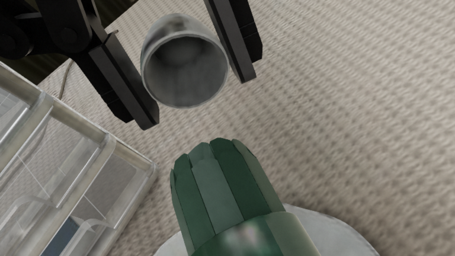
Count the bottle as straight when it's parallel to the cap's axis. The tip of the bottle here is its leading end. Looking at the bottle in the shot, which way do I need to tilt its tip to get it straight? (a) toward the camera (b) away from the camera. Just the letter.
b
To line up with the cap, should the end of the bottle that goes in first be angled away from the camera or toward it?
away
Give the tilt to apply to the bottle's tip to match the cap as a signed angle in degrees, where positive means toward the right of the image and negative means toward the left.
+5.6°
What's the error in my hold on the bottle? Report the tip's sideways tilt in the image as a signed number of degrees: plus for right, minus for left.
-5.6°
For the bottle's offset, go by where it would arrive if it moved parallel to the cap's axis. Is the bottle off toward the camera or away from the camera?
away from the camera
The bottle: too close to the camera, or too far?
Too far
